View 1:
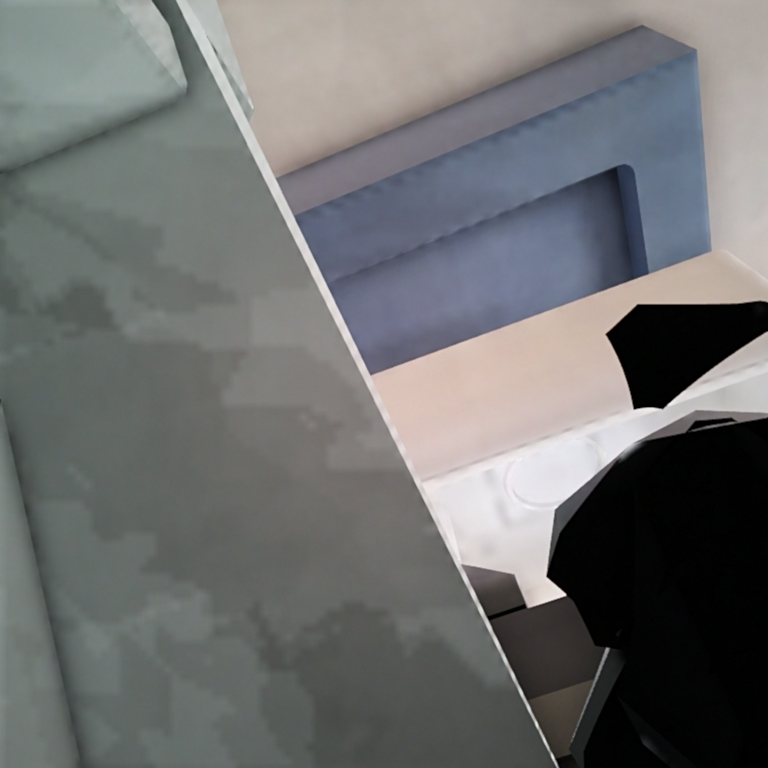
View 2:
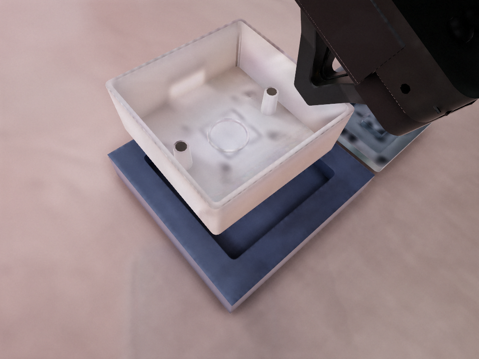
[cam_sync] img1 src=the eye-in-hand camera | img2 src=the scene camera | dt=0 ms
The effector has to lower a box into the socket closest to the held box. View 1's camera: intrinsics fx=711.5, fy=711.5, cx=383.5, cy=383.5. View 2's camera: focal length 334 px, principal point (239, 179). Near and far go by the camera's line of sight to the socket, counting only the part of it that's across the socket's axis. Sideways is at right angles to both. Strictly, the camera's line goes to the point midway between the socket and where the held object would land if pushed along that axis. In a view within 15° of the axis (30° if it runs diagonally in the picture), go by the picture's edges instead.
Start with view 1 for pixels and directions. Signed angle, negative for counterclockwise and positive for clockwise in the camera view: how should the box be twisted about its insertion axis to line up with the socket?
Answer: -2°

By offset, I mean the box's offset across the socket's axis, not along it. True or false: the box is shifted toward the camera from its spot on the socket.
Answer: False

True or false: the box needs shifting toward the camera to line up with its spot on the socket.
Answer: True

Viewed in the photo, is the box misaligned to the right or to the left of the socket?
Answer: Right

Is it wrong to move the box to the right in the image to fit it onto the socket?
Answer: Yes
